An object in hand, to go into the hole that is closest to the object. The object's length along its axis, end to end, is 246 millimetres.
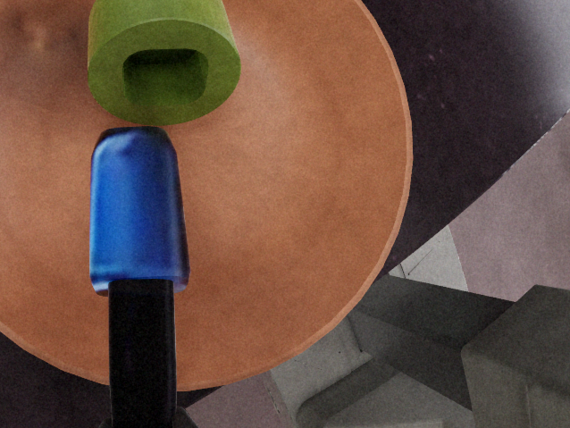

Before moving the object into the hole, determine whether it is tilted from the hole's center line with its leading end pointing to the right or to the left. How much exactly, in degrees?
right, 1°

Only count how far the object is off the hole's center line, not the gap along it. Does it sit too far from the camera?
No.

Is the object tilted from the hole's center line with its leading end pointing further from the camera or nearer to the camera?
nearer

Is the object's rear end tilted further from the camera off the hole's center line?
yes

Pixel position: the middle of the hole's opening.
(165, 78)

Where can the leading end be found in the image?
(132, 139)

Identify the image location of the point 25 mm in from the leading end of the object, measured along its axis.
(137, 220)

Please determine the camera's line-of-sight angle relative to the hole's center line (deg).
45°

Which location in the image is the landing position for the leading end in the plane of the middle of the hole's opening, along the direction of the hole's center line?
(128, 74)

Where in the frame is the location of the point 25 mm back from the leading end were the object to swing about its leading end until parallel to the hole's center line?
(137, 216)
